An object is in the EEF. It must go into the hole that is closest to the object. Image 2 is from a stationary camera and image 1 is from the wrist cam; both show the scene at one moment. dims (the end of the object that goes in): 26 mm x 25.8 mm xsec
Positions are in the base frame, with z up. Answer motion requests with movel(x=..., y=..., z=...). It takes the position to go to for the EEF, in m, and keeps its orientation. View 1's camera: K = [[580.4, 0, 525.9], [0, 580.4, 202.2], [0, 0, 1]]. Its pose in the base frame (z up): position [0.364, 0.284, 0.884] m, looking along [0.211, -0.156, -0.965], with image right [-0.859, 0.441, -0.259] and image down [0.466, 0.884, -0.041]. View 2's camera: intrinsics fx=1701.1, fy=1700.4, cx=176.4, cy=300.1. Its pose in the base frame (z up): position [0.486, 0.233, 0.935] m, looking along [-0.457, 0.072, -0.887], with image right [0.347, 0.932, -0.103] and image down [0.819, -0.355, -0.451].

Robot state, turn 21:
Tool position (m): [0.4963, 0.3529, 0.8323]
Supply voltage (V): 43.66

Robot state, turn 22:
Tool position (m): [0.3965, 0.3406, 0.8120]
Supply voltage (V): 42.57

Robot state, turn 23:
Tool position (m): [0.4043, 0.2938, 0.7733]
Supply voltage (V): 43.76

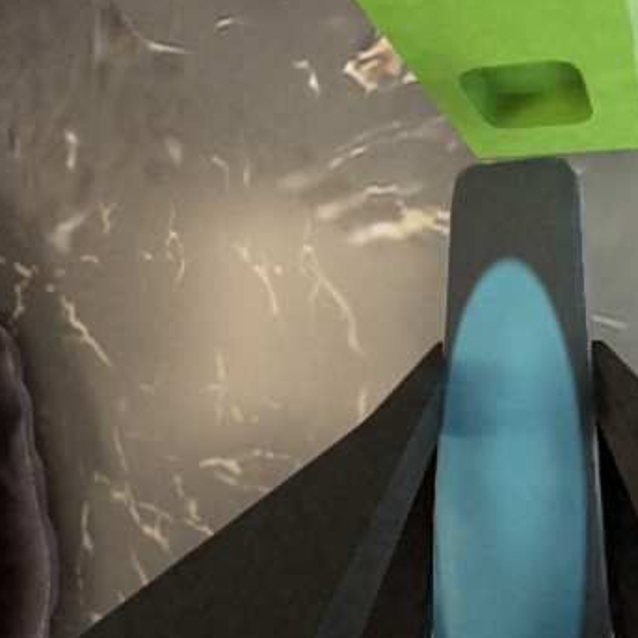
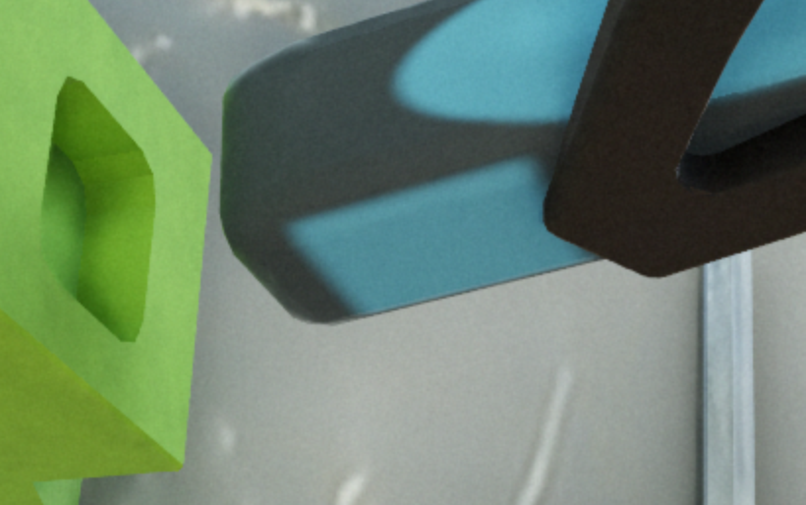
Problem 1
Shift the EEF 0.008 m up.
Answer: movel(x=0.4043, y=0.2938, z=0.7813)
